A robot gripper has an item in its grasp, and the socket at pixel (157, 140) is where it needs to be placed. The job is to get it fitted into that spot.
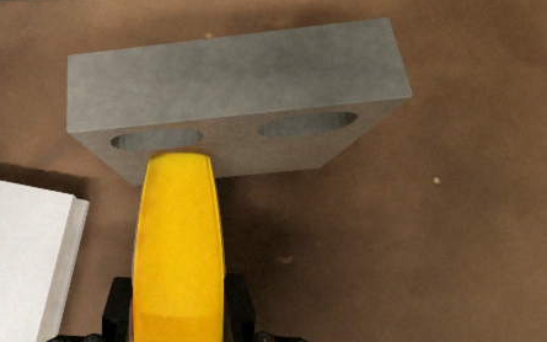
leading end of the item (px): (179, 154)
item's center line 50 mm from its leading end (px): (178, 294)
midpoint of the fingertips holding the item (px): (177, 296)

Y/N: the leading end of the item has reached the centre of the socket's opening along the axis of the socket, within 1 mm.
yes
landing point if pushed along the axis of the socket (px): (179, 151)

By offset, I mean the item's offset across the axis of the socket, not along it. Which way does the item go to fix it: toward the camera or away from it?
Toward the camera, 19.7 mm.

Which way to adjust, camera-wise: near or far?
Near.

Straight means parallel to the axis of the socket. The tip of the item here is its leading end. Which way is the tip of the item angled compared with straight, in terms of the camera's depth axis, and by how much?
Away from the camera, 6°

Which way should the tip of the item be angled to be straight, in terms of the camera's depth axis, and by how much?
Toward the camera, 6°

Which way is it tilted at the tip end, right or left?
right
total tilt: 8°
